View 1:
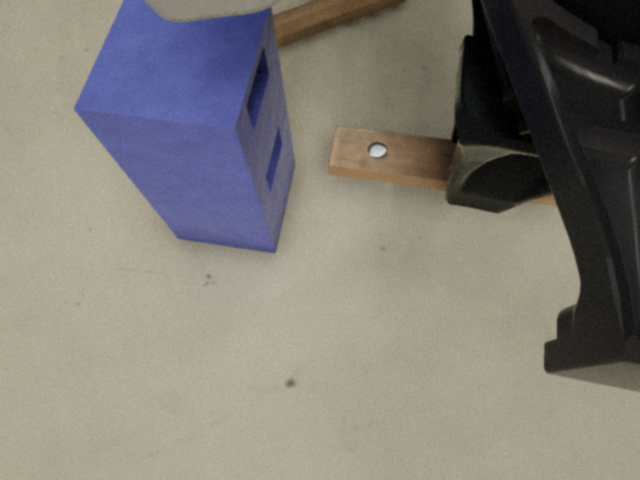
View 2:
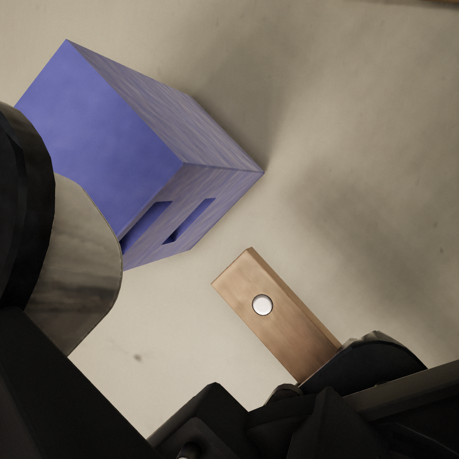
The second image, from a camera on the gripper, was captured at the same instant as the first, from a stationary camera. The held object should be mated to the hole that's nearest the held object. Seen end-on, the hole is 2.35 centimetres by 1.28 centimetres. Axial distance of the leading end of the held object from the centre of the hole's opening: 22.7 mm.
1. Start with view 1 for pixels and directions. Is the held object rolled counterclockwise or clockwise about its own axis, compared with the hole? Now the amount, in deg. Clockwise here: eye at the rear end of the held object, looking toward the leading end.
1° counterclockwise
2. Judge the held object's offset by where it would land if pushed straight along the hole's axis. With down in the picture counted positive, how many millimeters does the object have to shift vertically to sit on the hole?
6.7 mm
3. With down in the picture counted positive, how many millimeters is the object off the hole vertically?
-6.7 mm
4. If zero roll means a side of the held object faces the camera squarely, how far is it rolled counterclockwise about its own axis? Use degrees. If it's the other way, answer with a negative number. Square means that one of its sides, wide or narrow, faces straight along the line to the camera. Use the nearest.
-32
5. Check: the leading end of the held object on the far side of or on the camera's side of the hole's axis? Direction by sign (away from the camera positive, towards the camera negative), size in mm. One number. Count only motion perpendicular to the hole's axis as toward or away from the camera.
-5.3
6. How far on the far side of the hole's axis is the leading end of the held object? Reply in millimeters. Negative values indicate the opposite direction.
-5.3
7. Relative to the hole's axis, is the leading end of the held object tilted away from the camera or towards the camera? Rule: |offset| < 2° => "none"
none
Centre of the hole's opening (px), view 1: [274, 160]
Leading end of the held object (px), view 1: [332, 149]
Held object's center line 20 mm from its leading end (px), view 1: [384, 156]
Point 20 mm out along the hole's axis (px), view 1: [324, 166]
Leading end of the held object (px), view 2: [230, 265]
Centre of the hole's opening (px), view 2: [189, 221]
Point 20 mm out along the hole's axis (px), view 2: [226, 261]
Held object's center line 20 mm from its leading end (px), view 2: [271, 309]
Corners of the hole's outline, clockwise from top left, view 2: [205, 198], [216, 197], [174, 241], [160, 245]
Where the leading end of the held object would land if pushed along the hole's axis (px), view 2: [186, 216]
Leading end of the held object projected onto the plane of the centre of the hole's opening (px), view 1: [273, 142]
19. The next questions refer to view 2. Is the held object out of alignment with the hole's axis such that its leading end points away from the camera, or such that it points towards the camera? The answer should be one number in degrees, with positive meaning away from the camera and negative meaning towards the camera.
0
